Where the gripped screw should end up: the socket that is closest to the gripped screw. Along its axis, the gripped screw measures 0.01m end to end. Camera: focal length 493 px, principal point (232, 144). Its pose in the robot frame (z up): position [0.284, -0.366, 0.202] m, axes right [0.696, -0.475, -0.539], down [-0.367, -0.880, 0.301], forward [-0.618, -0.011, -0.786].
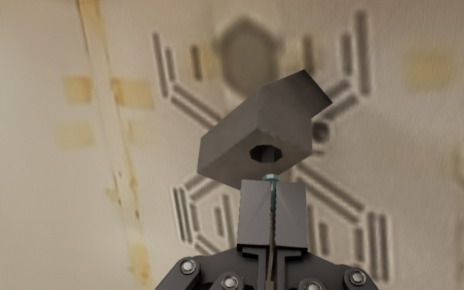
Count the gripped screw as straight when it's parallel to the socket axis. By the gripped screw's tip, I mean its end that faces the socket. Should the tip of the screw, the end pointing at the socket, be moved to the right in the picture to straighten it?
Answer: Yes
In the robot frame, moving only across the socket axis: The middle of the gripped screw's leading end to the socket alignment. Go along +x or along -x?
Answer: -x
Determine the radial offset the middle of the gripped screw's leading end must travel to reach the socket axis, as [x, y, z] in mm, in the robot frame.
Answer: [-1.0, 0.9, 0.9]
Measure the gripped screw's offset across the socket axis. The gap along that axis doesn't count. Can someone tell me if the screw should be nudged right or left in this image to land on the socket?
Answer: It should be nudged left.
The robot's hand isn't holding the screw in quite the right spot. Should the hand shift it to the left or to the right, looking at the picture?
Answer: It should shift it to the left.
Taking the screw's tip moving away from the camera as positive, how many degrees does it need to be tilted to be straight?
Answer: 5°
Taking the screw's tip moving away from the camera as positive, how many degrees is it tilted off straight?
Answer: -5°
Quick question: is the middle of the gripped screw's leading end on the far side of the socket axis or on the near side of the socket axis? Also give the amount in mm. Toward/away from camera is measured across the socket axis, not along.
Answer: far side, 0.2 mm
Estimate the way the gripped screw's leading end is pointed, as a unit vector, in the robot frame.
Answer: [0.01, 0.76, -0.65]
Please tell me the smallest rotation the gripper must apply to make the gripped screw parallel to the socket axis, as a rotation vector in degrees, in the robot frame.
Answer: [-6, 0, 0]
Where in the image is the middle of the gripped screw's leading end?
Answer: (270, 176)
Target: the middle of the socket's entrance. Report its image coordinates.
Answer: (265, 154)
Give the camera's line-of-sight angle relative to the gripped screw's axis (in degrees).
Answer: 64 degrees
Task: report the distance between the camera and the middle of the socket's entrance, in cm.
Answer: 13.9 cm
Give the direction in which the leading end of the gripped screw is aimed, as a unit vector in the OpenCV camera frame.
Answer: [0.00, -0.87, 0.50]
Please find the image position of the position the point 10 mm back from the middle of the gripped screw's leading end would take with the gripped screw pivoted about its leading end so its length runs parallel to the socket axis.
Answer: (270, 209)
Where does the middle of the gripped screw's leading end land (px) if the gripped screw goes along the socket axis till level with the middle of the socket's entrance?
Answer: (271, 154)
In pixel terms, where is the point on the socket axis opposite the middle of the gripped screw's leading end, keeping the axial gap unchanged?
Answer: (265, 175)
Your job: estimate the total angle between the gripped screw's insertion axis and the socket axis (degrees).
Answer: 6 degrees
